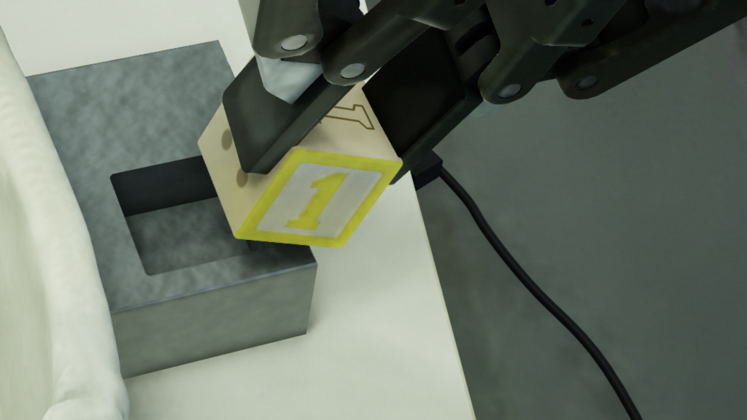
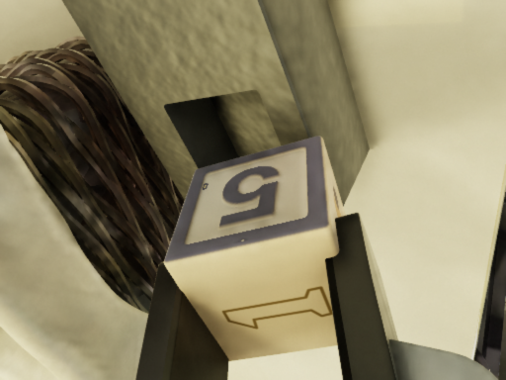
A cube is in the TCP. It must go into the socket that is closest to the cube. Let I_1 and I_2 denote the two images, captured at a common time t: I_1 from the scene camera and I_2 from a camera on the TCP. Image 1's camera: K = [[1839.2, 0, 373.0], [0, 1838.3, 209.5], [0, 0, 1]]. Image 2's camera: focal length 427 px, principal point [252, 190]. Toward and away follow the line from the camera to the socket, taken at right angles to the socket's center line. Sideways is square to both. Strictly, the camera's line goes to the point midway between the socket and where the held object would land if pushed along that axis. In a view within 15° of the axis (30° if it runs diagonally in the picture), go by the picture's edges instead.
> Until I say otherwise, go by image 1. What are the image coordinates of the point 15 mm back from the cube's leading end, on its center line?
[298, 152]
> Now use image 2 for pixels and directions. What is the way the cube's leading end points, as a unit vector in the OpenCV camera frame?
[0.07, -0.58, 0.81]
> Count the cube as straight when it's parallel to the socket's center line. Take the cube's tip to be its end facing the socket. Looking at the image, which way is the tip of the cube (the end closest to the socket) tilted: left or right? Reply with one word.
left
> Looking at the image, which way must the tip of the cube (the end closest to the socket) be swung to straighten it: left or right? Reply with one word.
right
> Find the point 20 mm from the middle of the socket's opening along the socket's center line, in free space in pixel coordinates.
[191, 199]
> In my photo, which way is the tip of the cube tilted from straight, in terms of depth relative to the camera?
Away from the camera
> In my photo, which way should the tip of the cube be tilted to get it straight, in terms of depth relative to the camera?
Toward the camera
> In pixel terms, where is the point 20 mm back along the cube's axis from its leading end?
[273, 263]
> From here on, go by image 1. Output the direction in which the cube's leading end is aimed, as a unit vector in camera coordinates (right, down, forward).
[-0.49, 0.67, 0.57]
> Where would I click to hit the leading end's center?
[268, 196]
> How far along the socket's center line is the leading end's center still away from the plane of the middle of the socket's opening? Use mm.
11 mm
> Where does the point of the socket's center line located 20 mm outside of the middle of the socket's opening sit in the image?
[194, 157]
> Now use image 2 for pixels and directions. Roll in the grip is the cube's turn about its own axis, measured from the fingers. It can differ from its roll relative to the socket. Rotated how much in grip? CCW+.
-2°
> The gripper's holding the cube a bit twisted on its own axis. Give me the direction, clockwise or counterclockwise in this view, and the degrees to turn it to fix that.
Counterclockwise, 2°
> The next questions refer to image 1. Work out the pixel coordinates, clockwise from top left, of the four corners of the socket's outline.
[108, 174], [231, 148], [273, 247], [146, 276]
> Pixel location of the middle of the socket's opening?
[190, 210]
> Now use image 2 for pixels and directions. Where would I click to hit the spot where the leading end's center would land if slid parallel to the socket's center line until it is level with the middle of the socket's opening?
[294, 174]
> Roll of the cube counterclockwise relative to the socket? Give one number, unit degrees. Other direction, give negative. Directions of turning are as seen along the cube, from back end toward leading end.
-2
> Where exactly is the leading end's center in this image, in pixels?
[276, 204]
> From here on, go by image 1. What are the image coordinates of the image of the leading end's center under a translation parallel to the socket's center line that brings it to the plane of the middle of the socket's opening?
[265, 225]
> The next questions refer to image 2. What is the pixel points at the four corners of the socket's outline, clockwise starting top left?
[162, 104], [257, 89], [301, 194], [212, 193]
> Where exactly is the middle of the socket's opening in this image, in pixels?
[231, 149]
